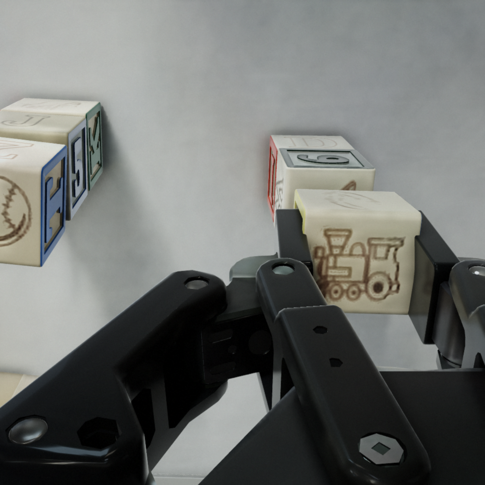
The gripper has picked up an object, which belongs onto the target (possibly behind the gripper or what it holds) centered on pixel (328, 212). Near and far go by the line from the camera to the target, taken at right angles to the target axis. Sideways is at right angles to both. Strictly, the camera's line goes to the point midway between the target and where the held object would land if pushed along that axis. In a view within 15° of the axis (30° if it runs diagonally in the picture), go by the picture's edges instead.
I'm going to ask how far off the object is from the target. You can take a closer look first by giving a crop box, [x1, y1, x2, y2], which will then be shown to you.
[220, 130, 430, 340]
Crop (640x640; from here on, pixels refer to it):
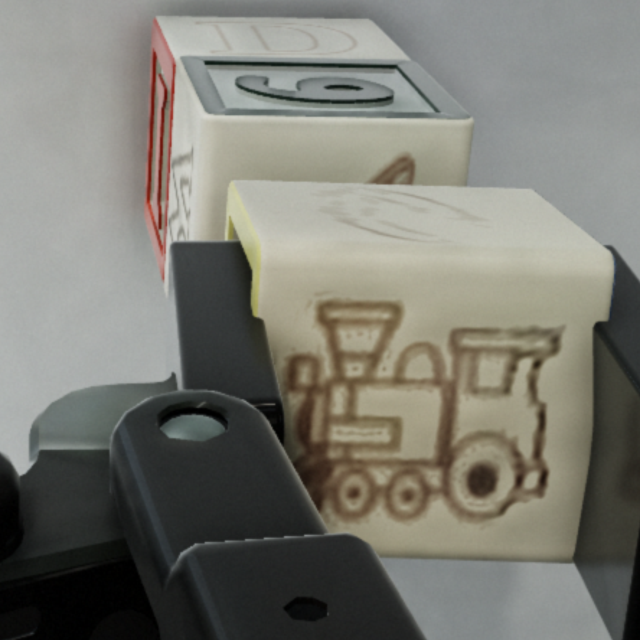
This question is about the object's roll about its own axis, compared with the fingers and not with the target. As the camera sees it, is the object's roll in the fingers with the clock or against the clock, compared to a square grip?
with the clock
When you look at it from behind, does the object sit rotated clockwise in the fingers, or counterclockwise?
clockwise
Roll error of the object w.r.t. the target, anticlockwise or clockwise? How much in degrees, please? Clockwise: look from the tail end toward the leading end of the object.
0 deg
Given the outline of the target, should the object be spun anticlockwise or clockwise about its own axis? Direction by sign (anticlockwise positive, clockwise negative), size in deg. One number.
0
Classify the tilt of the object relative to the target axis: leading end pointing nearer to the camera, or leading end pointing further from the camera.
further
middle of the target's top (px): (329, 251)
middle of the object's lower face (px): (368, 319)
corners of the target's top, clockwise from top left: (203, 113), (478, 119), (447, 380), (187, 377)
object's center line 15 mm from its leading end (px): (395, 363)
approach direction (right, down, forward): [-0.05, -0.37, 0.93]
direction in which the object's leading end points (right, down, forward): [0.00, -0.28, 0.96]
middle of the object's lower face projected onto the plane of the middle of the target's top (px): (331, 253)
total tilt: 6 deg
